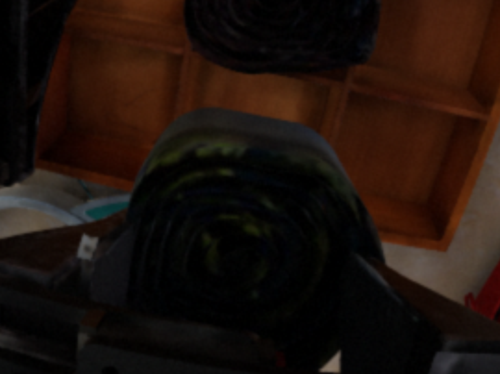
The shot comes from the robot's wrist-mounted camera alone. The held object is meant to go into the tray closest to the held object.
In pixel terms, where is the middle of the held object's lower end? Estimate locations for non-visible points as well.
(242, 207)
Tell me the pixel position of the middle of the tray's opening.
(252, 142)
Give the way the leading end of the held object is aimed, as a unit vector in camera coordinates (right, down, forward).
[-0.03, -0.20, 0.98]
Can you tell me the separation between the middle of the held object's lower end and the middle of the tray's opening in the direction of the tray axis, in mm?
74.5
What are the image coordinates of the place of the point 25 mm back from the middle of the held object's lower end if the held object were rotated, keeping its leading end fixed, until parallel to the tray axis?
(236, 243)
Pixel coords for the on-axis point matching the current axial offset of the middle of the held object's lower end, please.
(238, 217)
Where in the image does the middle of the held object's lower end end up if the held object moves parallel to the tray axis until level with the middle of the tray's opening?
(255, 134)
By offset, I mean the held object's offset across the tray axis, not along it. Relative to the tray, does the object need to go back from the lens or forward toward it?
Back from the lens, 5.1 mm.
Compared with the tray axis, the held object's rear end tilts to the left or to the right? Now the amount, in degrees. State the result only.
3° right
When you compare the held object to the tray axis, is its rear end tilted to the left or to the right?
Right
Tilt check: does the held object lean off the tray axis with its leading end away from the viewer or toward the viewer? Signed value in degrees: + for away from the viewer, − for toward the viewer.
+11
